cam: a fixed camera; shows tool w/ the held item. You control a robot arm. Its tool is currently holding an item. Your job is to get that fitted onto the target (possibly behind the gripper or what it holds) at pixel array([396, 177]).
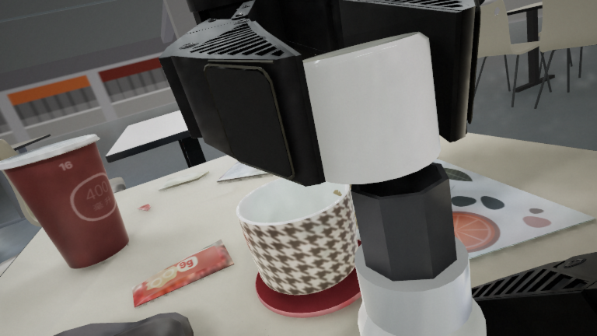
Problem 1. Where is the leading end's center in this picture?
(373, 156)
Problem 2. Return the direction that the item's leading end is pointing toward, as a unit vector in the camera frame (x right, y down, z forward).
[0.24, 0.91, 0.33]
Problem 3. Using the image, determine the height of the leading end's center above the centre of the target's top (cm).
0.78 cm
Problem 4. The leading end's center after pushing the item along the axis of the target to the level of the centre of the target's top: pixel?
(378, 185)
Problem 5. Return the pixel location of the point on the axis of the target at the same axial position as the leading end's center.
(392, 148)
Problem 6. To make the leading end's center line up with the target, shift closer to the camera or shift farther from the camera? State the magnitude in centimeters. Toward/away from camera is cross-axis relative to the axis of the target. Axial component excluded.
farther, 0.37 cm
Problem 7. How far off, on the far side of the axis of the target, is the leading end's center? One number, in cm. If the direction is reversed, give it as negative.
-0.37
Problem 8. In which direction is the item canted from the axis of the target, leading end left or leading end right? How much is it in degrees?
0°
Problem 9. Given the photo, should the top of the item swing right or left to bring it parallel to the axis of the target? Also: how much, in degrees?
0°
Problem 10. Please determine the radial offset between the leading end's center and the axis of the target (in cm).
0.60 cm
